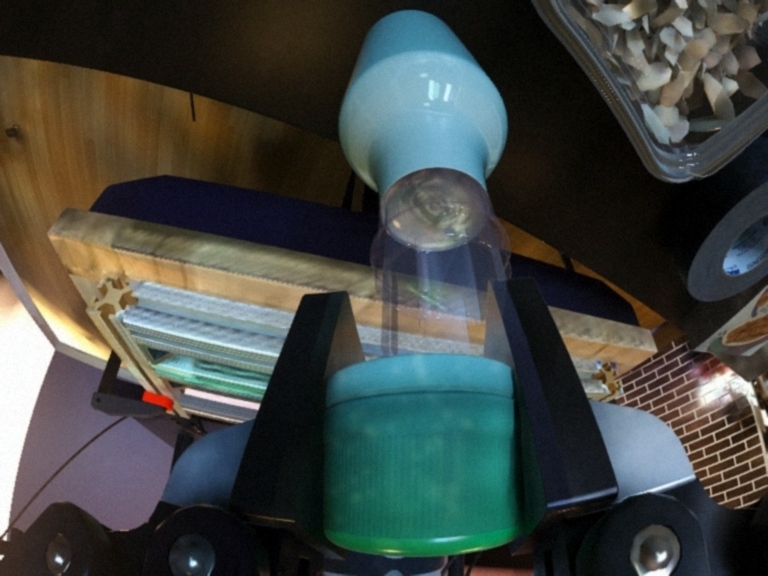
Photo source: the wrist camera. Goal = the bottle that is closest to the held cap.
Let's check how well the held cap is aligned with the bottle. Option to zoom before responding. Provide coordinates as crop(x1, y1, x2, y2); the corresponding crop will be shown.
crop(300, 210, 640, 550)
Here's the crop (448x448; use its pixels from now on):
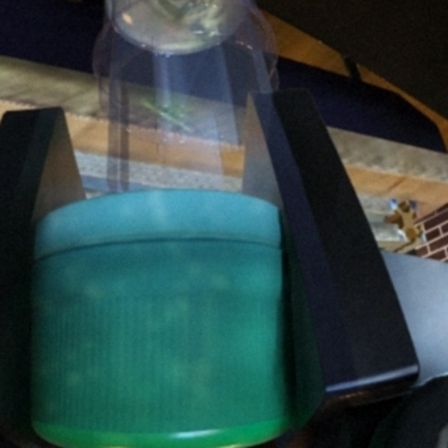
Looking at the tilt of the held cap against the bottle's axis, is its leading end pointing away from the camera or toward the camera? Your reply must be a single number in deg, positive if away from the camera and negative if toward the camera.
-4
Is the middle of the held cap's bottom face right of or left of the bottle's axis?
left
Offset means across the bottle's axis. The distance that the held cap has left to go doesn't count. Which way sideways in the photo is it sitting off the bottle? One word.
left
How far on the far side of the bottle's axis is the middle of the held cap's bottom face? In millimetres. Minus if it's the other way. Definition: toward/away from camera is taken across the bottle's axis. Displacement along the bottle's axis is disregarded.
-1.7
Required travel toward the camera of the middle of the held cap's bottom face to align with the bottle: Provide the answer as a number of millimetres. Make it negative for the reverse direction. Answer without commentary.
-1.7
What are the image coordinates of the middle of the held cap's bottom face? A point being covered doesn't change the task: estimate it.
[160, 235]
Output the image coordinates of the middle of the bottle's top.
[198, 192]
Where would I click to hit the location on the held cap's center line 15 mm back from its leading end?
[164, 381]
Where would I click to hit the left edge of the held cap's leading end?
[40, 238]
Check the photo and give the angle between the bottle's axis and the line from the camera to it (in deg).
64 deg
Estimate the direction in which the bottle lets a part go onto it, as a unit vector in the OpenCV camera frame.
[0.02, -0.79, 0.61]
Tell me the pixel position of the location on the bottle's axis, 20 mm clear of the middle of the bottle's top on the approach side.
[208, 375]
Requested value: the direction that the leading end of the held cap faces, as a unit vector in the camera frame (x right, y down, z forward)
[0.01, -0.83, 0.55]
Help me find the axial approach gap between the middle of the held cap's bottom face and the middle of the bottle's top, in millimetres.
5.5 mm
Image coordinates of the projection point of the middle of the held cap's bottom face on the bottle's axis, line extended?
[201, 238]
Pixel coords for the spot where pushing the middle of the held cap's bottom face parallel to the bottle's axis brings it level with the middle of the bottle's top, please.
[159, 187]
